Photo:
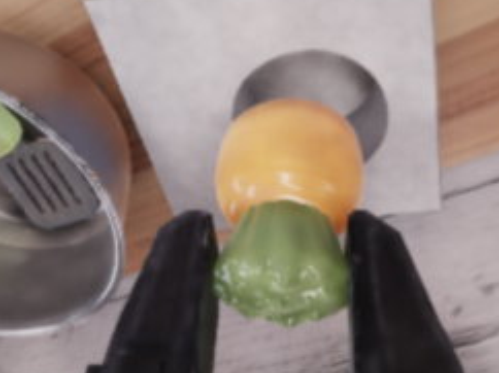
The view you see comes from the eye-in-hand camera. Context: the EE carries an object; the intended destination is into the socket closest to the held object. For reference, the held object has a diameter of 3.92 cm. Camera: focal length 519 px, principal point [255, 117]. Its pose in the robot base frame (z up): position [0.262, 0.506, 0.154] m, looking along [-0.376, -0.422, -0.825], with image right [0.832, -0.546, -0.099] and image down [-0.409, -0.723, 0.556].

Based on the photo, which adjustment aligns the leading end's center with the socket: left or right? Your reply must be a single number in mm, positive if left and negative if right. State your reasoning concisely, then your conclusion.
Leading end at [291, 143], socket at [308, 121]
Gap along the axis ≈ 2.7 mm
Pushed straight in, it lands at [291, 137]
Its miss has a component of 15.8 px left
Scale that way ≈ 3.55 px/mm
Offset = 15.8 / 3.55 = 4.5 mm
Answer: -4.5
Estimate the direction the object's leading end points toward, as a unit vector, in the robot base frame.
[0.09, 0.15, -0.99]
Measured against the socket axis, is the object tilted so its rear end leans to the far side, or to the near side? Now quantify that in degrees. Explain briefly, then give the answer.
If it were straight, the object would be seen about 37° from end-on
It's seen about 47° from end-on
Its rear end leans 47 - 37 = 10° to the far side, so its leading end points to the near side
Answer: far side, 10°
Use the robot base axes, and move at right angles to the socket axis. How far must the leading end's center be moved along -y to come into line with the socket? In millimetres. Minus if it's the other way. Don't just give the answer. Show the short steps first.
Move right ≈ 4.4 mm, along [0.84, -0.54, 0.00]
Move to the far side ≈ -6.0 mm, along [-0.54, -0.84, 0.00]
y: 4.4 × -0.54 + -6.0 × -0.84 = 2.7 mm
Answer: -2.7
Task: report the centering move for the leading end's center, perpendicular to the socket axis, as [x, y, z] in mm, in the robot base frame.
[7.0, 2.6, 0.0]
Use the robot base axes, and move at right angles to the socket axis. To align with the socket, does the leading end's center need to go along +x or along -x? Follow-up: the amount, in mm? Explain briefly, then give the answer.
Move right ≈ 4.4 mm, along [0.84, -0.54, 0.00]
Move to the far side ≈ -6.0 mm, along [-0.54, -0.84, 0.00]
x: 4.4 × 0.84 + -6.0 × -0.54 = 6.9 mm
Answer: +x, 6.9 mm
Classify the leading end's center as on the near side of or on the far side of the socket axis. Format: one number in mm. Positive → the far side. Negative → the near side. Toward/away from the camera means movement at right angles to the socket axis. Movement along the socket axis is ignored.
+6.0
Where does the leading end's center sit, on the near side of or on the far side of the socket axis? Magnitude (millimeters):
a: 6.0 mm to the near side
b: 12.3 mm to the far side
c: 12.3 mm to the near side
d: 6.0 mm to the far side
d
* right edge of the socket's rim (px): [389, 125]
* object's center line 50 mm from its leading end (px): [282, 313]
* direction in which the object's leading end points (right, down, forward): [0.09, -0.69, 0.72]
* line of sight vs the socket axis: 34°
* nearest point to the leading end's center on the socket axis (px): [308, 126]
